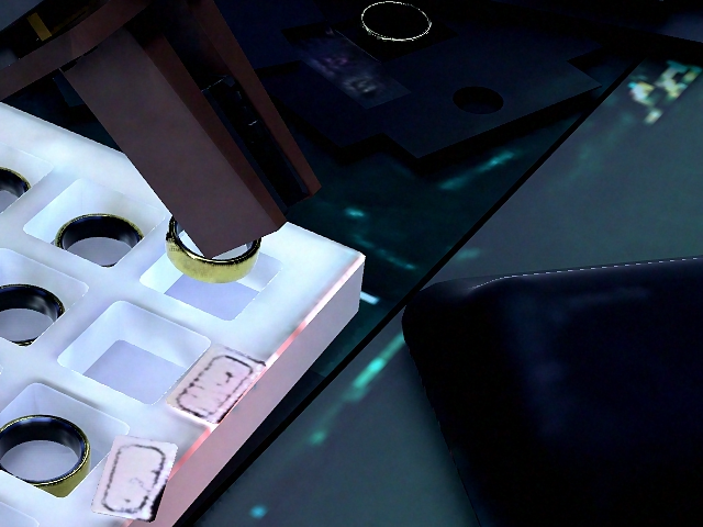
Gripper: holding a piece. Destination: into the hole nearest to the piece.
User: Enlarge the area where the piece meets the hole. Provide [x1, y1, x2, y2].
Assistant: [70, 110, 350, 390]
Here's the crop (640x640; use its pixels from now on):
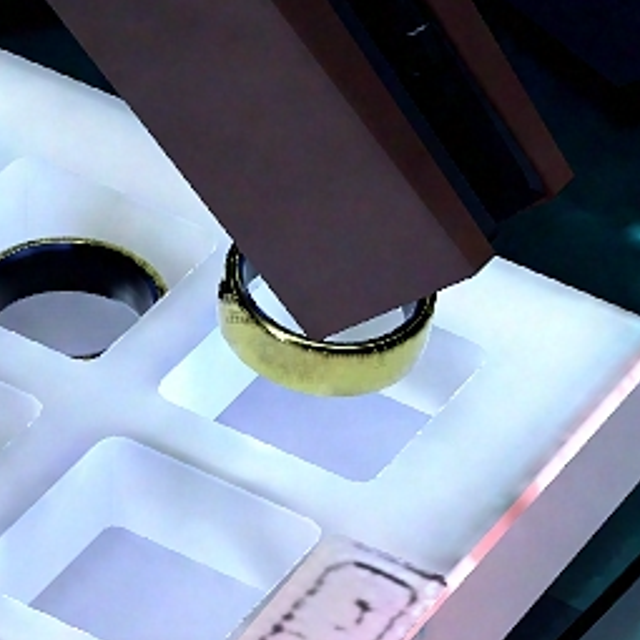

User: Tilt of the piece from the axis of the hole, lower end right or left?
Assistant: left

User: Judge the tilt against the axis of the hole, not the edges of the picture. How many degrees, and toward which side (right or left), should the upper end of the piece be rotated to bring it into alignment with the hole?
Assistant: 6° to the left

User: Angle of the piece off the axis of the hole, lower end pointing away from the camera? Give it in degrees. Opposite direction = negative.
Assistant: +4

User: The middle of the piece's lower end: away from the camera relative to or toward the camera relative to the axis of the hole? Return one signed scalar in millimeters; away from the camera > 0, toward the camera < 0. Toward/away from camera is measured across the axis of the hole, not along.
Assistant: 0

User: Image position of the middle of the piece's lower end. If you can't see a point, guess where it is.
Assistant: (321, 324)

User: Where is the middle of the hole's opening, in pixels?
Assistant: (324, 371)

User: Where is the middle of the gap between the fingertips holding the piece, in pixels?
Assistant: (438, 253)

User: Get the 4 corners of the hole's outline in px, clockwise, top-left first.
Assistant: (153, 392), (285, 264), (492, 352), (366, 485)

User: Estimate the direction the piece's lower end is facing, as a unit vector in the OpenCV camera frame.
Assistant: [-0.20, 0.71, 0.68]

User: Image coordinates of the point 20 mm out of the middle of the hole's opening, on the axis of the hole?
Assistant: (334, 230)

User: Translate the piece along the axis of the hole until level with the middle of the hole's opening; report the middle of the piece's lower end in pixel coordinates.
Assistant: (318, 374)

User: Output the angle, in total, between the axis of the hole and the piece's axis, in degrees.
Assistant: 7 degrees
